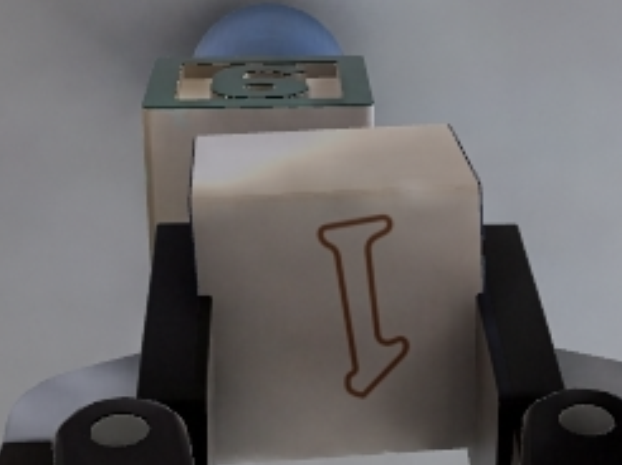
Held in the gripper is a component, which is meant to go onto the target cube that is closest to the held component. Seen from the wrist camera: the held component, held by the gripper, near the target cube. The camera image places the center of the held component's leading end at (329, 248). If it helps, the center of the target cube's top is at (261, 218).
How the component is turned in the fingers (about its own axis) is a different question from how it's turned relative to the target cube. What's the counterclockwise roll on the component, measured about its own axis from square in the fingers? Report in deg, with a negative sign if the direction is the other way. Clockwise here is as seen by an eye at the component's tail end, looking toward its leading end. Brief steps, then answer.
Across its leading end, its midline runs from (204, 255) to (453, 241)
Square in the fingers, that would run from (203, 249) to (453, 246)
So it's rolled about 3° counterclockwise
Answer: +3
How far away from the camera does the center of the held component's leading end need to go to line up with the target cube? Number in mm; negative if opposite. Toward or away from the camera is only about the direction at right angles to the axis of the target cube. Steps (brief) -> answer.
Leading end at (329, 248), target cube at (261, 218)
Gap along the axis ≈ 16.1 mm
Pushed straight on, it lands at (326, 211)
Its miss has a component of 7.1 px towards the camera
Scale that way ≈ 7.33 px/mm
Offset = 7.1 / 7.33 = 1.0 mm
Answer: +1.0
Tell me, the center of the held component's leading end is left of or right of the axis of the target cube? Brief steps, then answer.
Leading end at (329, 248), target cube at (261, 218)
Gap along the axis ≈ 16.1 mm
Pushed straight on, it lands at (326, 211)
Its miss has a component of 65.1 px right
Scale that way ≈ 7.69 px/mm
Offset = 65.1 / 7.69 = 8.5 mm
Answer: Right
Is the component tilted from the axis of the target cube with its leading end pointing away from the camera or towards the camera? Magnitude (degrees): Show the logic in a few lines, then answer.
If it were straight, the component would be seen about 18° from end-on
It's seen about 17° from end-on
Its tail end leans 18 - 17 = 1° towards the camera, so its leading end points away from the camera
Answer: Away, 1°
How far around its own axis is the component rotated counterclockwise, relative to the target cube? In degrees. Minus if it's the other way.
+2
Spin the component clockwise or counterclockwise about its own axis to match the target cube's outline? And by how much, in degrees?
Clockwise, 2°
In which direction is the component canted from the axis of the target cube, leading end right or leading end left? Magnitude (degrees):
0°
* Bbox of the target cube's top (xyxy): [139, 103, 376, 330]
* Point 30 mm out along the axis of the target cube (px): (258, 293)
